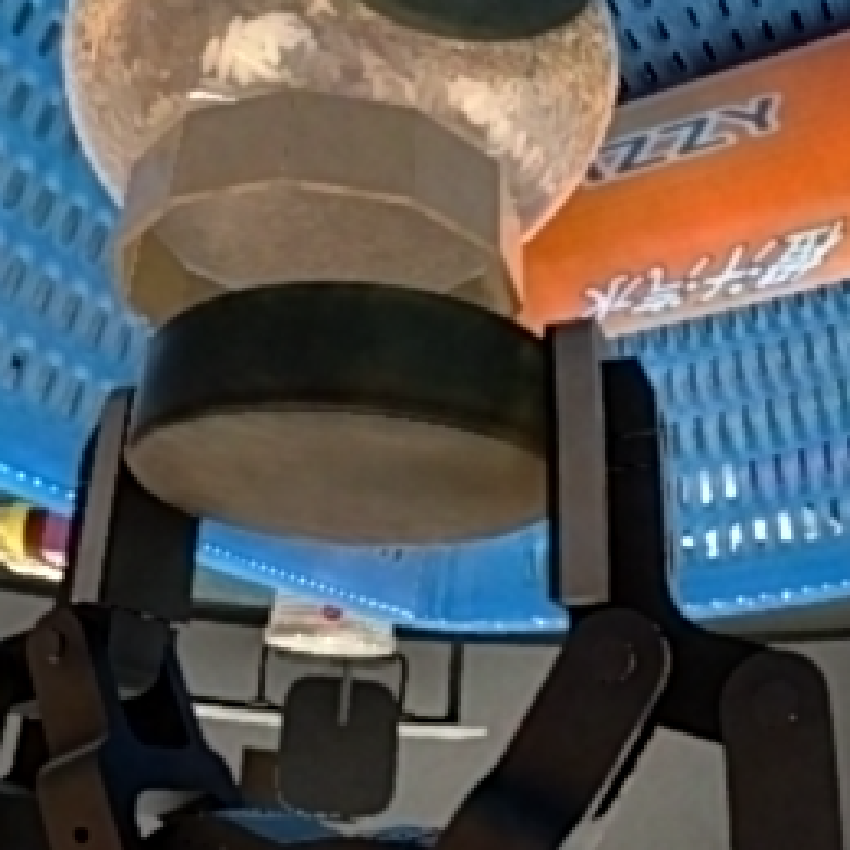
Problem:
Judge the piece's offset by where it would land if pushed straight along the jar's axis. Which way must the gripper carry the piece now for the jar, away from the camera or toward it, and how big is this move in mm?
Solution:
Toward the camera, 15 mm.
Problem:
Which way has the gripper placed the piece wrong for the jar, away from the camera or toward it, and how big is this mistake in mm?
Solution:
Away from the camera, 15 mm.
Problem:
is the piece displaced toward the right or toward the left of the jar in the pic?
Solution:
toward the right
